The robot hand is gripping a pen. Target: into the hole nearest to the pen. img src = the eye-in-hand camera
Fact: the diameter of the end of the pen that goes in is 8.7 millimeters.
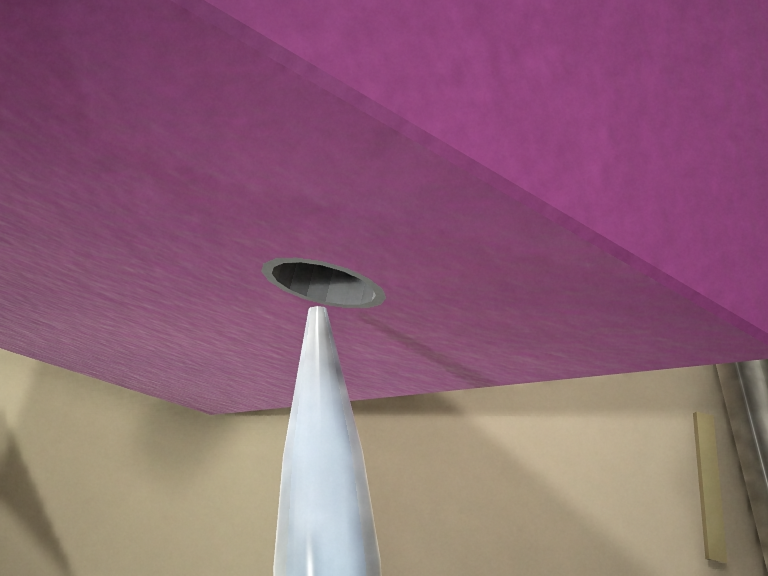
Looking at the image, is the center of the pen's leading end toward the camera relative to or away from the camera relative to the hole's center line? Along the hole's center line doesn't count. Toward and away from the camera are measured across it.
Away
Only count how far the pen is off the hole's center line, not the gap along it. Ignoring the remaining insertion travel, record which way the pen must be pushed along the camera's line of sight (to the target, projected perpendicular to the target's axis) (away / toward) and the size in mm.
Toward, 2.1 mm
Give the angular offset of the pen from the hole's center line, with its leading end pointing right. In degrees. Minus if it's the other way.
-16
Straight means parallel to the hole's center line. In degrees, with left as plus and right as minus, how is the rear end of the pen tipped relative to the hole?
-16°
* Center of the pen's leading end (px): (317, 308)
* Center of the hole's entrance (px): (323, 284)
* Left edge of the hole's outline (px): (271, 271)
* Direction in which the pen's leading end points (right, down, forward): [-0.06, -0.95, 0.30]
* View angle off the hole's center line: 71 degrees
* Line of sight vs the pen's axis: 74 degrees
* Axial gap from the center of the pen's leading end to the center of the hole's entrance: 1.7 mm
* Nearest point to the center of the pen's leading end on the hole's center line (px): (319, 302)
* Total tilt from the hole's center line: 16 degrees
